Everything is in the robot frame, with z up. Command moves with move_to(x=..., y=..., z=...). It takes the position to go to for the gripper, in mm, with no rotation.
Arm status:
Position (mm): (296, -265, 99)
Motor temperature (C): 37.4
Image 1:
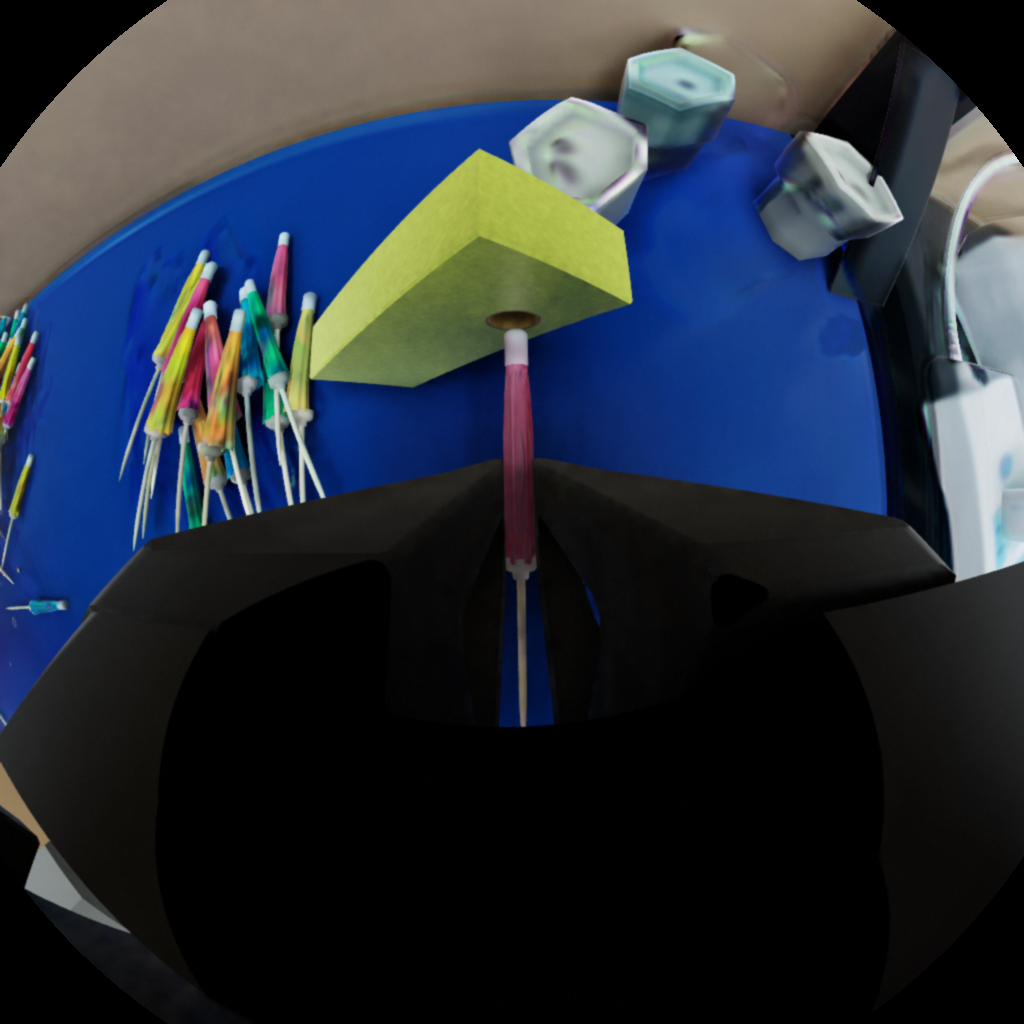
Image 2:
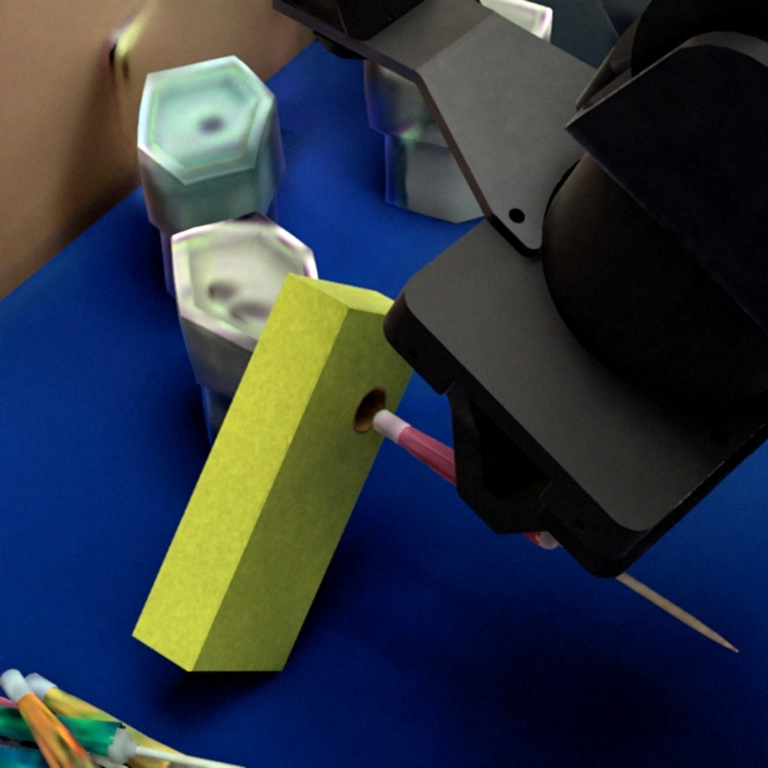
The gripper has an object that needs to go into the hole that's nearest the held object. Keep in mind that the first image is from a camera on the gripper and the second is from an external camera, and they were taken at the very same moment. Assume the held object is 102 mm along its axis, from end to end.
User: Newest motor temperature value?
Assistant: 37.4 C
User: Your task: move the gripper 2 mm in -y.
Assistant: move_to(x=296, y=-267, z=99)
